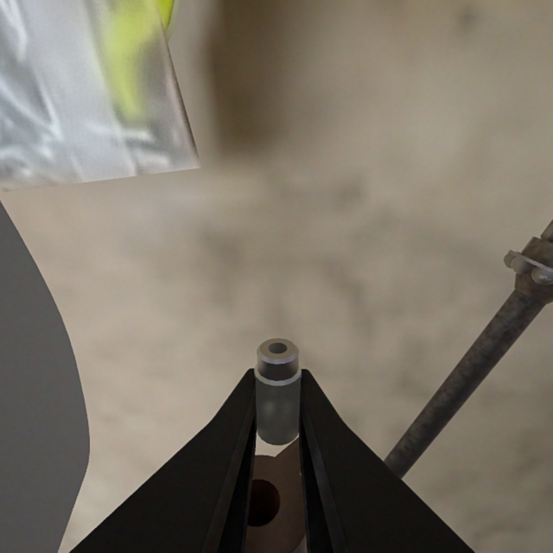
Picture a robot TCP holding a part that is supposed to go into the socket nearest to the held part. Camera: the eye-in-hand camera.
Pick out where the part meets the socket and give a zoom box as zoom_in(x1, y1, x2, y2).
zoom_in(130, 293, 390, 553)
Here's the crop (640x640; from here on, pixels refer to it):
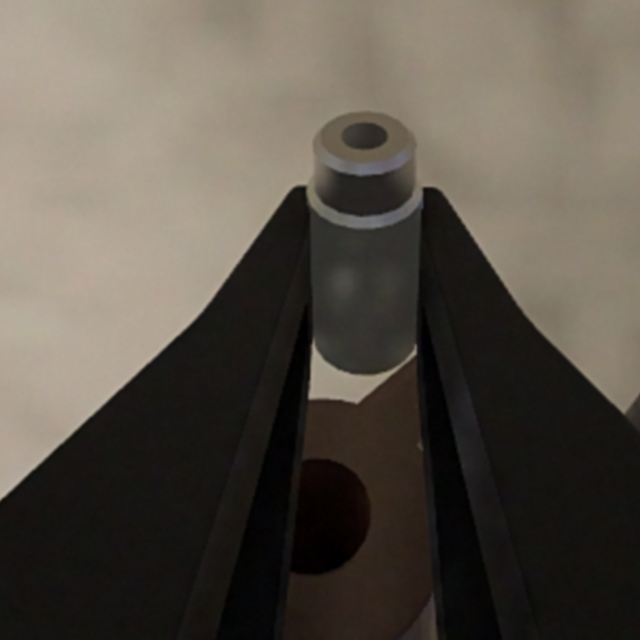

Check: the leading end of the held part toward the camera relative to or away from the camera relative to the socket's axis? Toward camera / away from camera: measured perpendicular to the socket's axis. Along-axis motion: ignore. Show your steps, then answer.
Leading end at [365, 339], socket at [314, 512]
Gap along the axis ≈ 28.8 mm
Pushed straight in, it lands at [366, 485]
Its miss has a component of 23.4 px away from the camera
Scale that way ≈ 6.64 px/mm
Offset = 23.4 / 6.64 = 3.5 mm
Final answer: Away

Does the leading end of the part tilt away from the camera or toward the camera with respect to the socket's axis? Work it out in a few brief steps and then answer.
If it were straight, the part would be seen about 44° from end-on
It's seen about 42° from end-on
Its back end leans 44 - 42 = 2° toward the camera, so its leading end points away from the camera
Final answer: Away

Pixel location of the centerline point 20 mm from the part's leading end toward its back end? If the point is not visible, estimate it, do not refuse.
[364, 225]

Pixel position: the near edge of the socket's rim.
[313, 575]

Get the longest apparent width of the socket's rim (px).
120

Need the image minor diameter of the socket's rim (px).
111

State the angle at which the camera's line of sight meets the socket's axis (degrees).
35

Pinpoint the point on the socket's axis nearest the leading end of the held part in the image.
[307, 363]

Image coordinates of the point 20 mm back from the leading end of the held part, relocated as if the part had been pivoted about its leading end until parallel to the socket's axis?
[363, 221]
